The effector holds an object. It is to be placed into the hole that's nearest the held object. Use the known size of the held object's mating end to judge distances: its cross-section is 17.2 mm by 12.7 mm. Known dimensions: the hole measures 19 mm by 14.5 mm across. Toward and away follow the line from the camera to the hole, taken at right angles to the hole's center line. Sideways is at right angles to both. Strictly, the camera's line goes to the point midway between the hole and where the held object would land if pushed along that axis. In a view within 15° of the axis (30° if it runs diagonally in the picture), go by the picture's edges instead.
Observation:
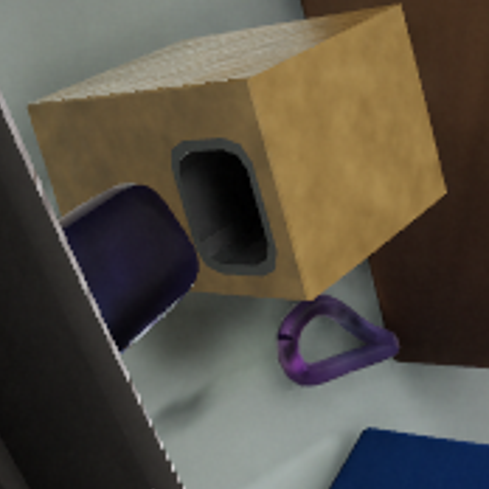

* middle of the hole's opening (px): [222, 208]
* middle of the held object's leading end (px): [156, 229]
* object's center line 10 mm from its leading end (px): [109, 268]
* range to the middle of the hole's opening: 15.4 cm
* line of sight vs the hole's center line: 48.8 degrees
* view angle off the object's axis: 48.9 degrees
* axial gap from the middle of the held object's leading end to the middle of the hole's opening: 21.7 mm
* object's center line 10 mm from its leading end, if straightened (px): [101, 261]
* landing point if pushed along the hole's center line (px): [260, 168]
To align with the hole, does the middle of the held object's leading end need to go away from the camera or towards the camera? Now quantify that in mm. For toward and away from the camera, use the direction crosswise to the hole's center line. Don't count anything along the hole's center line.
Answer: away, 11.5 mm
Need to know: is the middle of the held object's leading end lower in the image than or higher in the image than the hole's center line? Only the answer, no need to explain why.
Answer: higher
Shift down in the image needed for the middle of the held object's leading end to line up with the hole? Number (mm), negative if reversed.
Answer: +2.2
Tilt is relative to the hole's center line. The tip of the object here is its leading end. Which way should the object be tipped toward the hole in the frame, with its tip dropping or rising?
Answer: dropping
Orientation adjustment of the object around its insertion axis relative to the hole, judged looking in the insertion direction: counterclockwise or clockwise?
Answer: clockwise
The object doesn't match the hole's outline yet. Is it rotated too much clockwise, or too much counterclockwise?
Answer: It's rotated too much counterclockwise.
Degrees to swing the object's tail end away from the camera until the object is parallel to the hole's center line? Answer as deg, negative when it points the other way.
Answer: +4.0
